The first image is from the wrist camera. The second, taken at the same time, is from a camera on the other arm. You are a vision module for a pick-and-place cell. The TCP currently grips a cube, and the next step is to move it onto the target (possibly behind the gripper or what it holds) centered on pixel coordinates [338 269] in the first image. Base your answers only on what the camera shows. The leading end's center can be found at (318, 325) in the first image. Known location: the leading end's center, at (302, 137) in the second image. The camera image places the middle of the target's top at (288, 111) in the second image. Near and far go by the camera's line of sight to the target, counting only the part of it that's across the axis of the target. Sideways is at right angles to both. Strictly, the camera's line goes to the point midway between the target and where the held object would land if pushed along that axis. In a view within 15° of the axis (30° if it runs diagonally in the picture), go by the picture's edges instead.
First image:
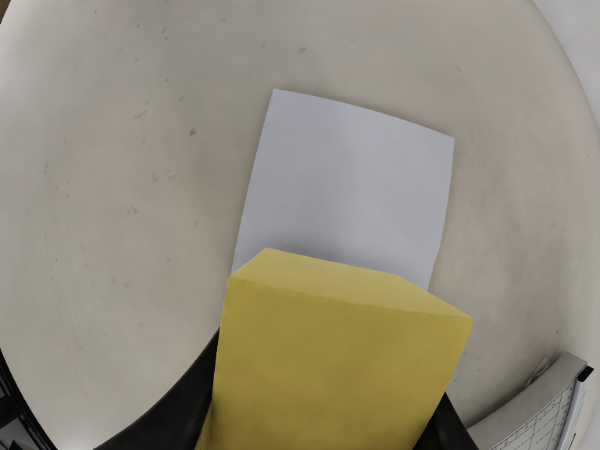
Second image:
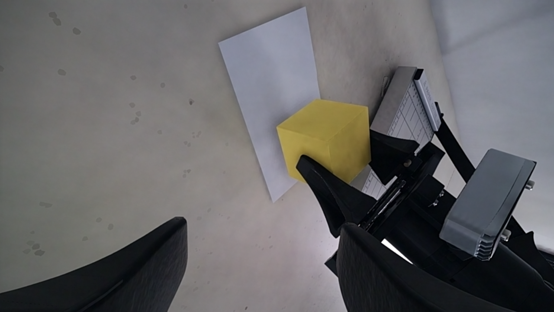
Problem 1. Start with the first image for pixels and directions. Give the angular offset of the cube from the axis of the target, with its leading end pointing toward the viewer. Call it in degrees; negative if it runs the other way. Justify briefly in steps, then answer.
If it were straight, the cube would be seen about 23° from end-on
It's seen about 24° from end-on
Its back end leans 24 - 23 = 1° away from the viewer, so its leading end points toward the viewer
Answer: 1
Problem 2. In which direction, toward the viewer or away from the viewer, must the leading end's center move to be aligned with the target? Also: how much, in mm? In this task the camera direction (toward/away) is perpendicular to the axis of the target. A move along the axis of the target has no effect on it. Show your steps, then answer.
The first image: leading end at (318, 325), target at (338, 269)
The second image: leading end at (302, 137), target at (288, 111)
Let g be the gap along the axis, d the offset away from the first image's camera, and s the offset to the right in the first image
s ≈ -18.1 mm
In the first image it looks 14.6 mm out along the axis: 0.23 g + 0.93 d + 0.29 s = 14.6
In the second image it looks 19.7 mm out along the axis: 0.73 g + 0.63 d + 0.26 s = 19.7
Solving: g = 19.1 mm, d = 16.6 mm
Answer: Toward, 16.6 mm
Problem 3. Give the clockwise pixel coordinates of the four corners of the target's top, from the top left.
(273, 89), (454, 136), (384, 412), (214, 386)
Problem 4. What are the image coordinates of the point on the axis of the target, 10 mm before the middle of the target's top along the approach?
(341, 273)
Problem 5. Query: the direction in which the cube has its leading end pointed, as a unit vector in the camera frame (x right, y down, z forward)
[0.00, -0.02, 1.00]
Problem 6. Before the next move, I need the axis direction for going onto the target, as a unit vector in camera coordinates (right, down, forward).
[0.01, -0.01, 1.00]
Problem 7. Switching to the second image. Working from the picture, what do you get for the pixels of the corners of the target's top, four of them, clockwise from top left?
(217, 43), (305, 5), (330, 152), (273, 203)
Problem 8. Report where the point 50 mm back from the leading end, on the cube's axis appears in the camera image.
(344, 149)
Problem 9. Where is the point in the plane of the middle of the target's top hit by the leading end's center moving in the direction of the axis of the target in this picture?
(289, 133)
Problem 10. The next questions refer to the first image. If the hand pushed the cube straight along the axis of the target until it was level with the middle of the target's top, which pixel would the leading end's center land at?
(316, 311)
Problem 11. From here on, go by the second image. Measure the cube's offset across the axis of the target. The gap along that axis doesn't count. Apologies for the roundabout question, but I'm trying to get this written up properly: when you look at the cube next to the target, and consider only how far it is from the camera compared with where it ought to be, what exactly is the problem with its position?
It's too far from the camera
